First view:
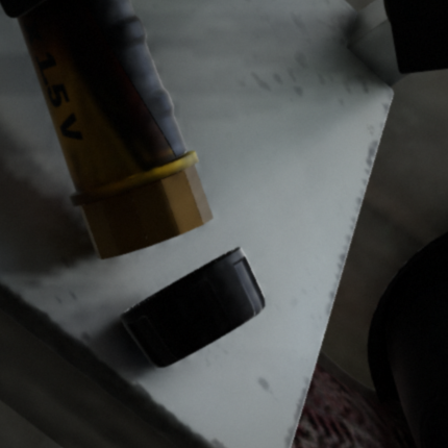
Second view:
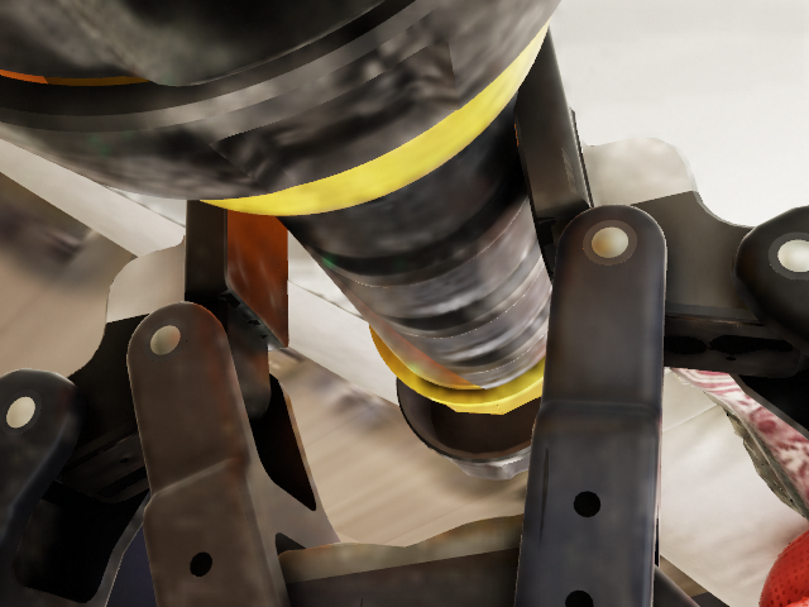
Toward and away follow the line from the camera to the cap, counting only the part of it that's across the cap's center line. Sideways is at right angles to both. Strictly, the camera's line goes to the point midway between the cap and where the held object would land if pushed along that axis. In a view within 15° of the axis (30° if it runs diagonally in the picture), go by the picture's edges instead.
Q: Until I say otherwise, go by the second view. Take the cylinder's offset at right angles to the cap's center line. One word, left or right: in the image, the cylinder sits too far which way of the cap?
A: right
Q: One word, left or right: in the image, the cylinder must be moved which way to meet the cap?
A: left
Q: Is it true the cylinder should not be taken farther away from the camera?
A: Yes
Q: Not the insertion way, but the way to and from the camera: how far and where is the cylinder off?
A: 2 mm too far from the camera
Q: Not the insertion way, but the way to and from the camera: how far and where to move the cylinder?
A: 2 mm closer to the camera
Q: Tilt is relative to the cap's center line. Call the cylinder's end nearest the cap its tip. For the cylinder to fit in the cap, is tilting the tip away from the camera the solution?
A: No
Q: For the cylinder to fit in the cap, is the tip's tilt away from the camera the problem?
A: Yes
